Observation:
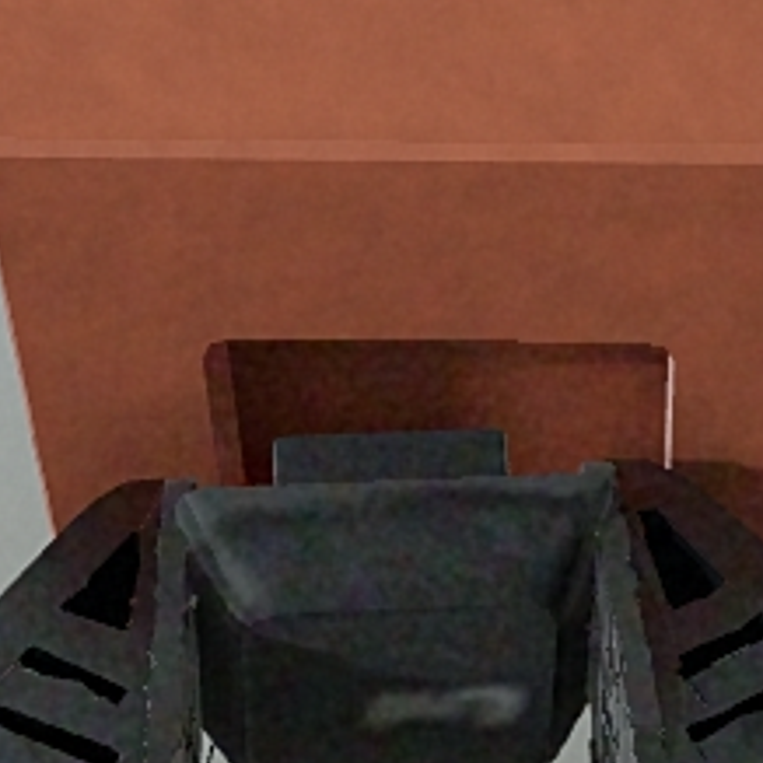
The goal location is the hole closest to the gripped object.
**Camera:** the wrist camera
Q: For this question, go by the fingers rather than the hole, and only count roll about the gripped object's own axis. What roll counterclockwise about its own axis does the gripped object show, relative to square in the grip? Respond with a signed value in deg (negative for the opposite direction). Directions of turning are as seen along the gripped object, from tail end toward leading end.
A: -0.8

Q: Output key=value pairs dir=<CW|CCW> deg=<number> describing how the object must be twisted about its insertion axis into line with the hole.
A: dir=CCW deg=2.8

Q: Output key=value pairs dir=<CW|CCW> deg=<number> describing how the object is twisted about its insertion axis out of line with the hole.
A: dir=CW deg=2.8

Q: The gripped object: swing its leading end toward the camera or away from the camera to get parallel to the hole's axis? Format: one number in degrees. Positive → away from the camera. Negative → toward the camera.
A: -1.0

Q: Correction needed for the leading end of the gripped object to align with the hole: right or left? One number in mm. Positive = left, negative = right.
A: -2.4

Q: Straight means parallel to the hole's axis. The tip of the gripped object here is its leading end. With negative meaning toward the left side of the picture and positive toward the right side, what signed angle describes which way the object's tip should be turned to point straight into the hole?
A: +5.4°

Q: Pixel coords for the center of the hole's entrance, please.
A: [443, 478]

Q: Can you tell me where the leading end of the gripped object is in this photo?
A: [388, 500]

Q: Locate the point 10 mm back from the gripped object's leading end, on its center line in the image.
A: [399, 697]

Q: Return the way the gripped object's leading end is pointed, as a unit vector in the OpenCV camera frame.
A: [-0.09, -0.72, 0.68]

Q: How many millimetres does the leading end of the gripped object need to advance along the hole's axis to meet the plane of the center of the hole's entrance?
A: 1.4 mm

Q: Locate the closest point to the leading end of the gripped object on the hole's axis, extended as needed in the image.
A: [442, 504]

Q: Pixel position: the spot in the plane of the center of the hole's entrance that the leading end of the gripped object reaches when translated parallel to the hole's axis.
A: [390, 474]
